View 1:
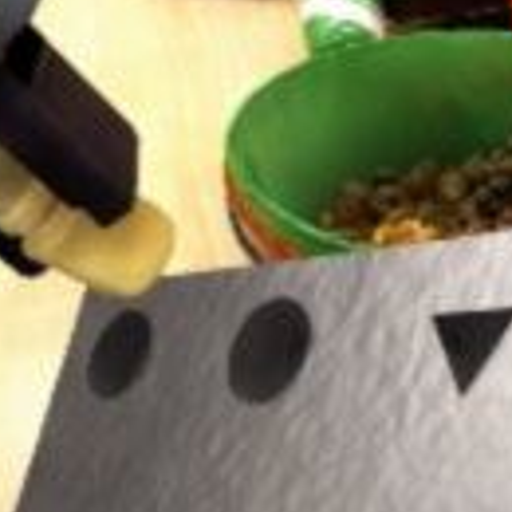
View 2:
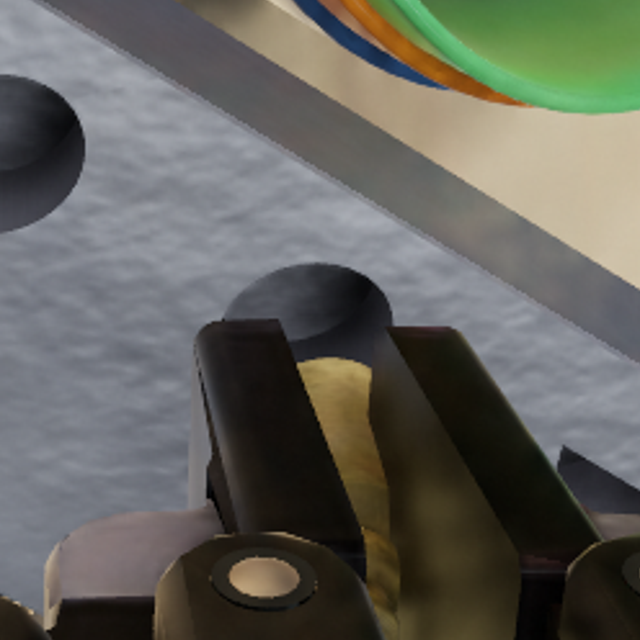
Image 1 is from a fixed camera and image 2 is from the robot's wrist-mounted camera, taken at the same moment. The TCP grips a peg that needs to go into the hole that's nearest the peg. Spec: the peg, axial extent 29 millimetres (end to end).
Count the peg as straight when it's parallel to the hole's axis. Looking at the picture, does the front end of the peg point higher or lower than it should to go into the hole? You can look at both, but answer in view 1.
higher

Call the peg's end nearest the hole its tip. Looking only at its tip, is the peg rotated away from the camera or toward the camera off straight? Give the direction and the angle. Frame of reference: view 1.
Toward the camera, 2°

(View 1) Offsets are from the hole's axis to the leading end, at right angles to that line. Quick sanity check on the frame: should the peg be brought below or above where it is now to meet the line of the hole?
Below

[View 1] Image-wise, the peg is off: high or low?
High

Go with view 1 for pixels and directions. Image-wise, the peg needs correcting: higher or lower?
Lower

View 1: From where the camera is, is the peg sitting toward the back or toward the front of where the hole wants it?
back

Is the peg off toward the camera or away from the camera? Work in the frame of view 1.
away from the camera
